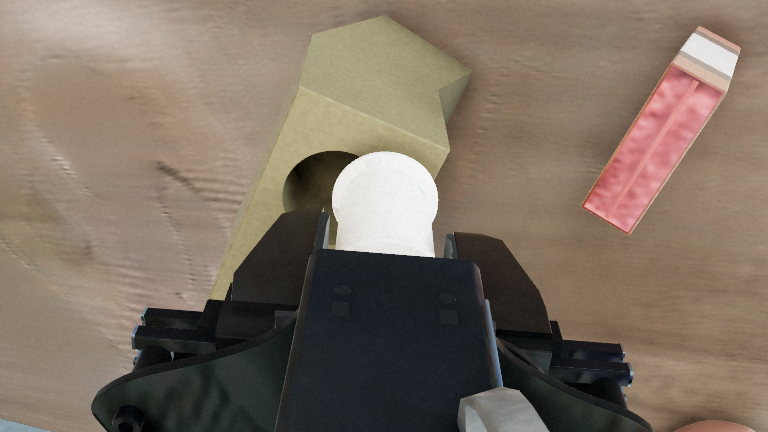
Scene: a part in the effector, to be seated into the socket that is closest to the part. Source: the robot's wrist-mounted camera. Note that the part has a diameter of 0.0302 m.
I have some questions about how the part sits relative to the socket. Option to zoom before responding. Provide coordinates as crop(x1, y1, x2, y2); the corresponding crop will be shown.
crop(230, 0, 610, 380)
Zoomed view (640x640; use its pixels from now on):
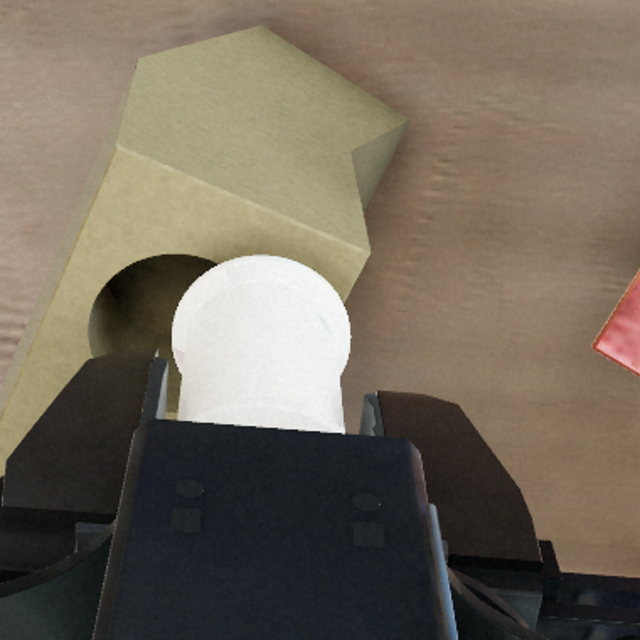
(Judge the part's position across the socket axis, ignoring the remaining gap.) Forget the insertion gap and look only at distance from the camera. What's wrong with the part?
Too close to the camera.
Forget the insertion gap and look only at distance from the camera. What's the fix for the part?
Move it away from the camera.
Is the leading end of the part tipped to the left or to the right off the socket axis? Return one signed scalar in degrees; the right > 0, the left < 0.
1
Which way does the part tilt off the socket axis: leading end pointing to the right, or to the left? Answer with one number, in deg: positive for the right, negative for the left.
1
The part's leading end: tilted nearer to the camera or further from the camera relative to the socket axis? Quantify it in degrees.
0°
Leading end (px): (261,336)
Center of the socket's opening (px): (176,335)
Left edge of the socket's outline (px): (87,332)
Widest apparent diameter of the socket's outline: 178 px
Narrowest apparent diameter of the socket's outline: 158 px
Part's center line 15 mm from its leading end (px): (260,378)
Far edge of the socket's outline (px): (175,412)
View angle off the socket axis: 27°
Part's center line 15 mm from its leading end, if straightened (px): (262,378)
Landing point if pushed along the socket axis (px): (260,324)
